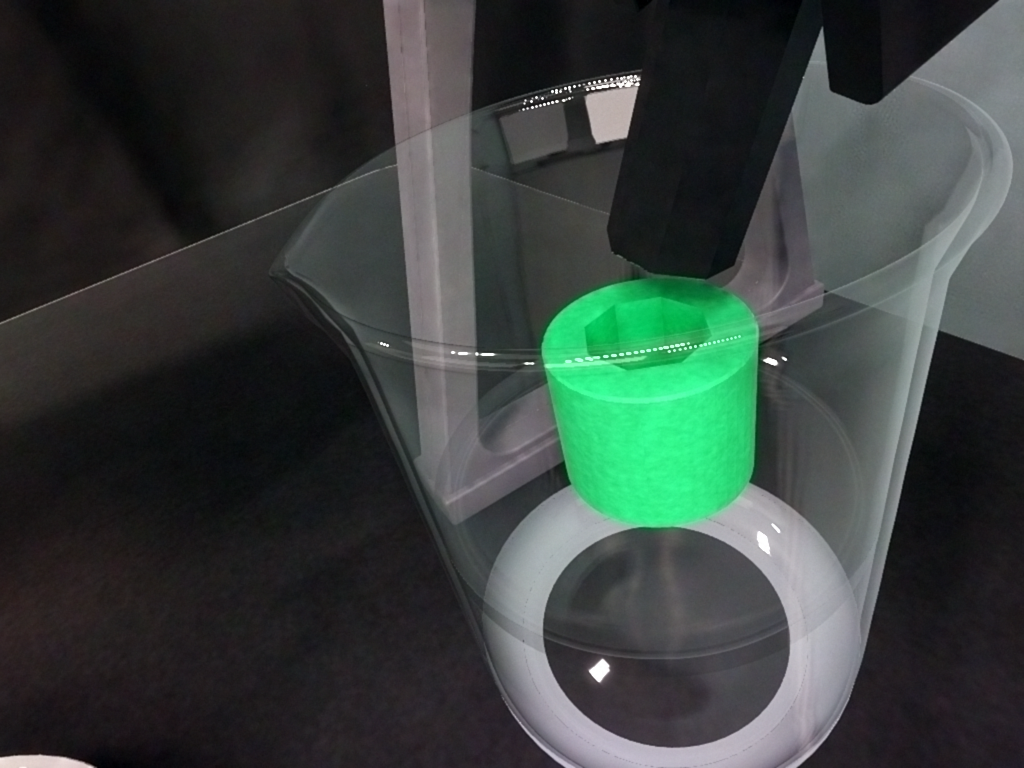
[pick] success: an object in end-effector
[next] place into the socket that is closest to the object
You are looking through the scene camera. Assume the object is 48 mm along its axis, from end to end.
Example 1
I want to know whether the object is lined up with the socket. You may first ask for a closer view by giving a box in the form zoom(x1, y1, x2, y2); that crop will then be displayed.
zoom(470, 0, 1010, 540)
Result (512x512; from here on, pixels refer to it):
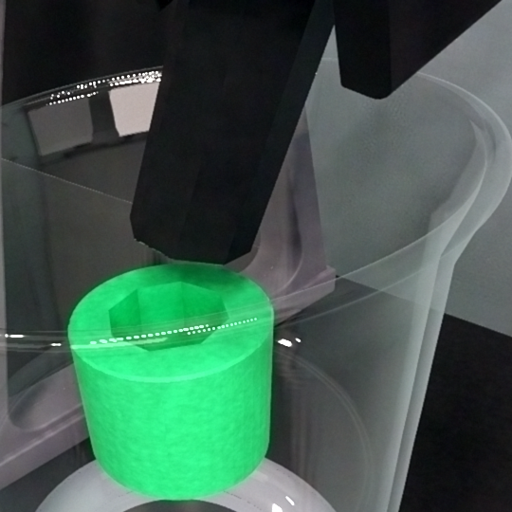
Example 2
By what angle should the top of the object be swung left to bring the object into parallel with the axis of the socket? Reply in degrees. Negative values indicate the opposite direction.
18
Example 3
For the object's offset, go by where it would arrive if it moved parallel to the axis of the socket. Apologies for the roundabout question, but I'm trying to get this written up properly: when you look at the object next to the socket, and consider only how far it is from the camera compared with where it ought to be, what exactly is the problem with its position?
It's too far from the camera
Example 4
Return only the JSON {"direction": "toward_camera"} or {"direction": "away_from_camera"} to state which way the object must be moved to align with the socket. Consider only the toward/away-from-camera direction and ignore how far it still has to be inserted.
{"direction": "toward_camera"}
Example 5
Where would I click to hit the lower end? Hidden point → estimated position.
(187, 235)
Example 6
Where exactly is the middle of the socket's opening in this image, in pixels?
(166, 314)
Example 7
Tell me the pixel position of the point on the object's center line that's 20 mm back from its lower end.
(222, 117)
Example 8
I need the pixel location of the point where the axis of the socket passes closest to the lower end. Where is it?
(160, 252)
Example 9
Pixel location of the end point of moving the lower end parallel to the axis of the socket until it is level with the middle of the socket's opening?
(191, 297)
